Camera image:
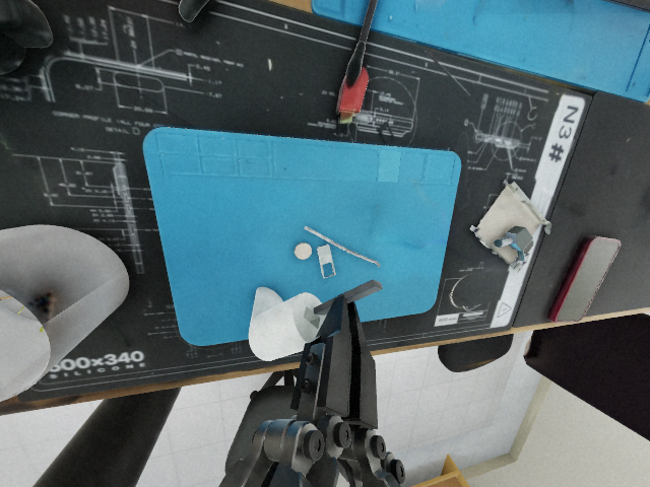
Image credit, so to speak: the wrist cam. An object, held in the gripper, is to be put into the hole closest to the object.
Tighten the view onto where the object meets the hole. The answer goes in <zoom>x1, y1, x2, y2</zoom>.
<zoom>280, 250, 390, 360</zoom>
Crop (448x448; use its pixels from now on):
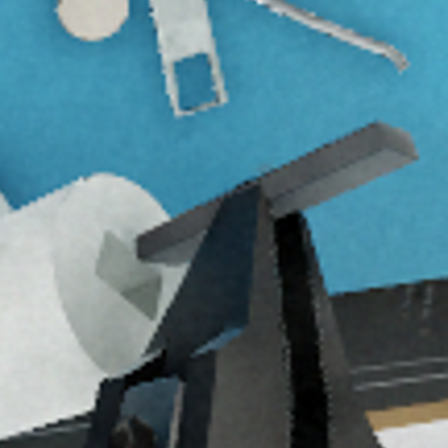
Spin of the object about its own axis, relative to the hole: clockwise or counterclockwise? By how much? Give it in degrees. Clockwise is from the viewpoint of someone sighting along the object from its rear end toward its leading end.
Counterclockwise, 26°
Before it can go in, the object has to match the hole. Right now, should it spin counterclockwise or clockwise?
clockwise
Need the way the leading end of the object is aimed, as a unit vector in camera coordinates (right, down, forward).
[-0.72, 0.50, 0.48]
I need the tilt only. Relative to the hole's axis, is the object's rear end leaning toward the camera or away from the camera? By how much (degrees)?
Toward, 3°
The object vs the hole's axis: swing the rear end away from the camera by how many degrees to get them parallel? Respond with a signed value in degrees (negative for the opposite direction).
3
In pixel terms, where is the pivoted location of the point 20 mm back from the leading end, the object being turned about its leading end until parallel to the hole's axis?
(247,214)
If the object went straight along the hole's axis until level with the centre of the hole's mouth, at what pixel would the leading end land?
(144,256)
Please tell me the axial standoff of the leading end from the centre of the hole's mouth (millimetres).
2 mm
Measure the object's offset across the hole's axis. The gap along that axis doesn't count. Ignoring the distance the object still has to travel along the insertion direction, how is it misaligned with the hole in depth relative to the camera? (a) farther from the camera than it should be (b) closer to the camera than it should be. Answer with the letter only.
a
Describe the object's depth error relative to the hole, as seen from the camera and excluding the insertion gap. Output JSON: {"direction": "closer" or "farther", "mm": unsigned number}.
{"direction": "farther", "mm": 5}
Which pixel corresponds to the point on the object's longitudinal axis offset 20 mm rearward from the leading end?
(242,211)
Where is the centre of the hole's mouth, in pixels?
(130,275)
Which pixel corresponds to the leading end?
(154,252)
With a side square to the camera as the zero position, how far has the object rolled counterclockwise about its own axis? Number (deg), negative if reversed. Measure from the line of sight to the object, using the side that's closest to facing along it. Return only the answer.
-23
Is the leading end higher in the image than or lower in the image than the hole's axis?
Higher
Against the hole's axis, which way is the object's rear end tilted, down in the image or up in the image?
Up
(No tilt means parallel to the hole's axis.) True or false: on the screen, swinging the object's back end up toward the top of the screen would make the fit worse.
True
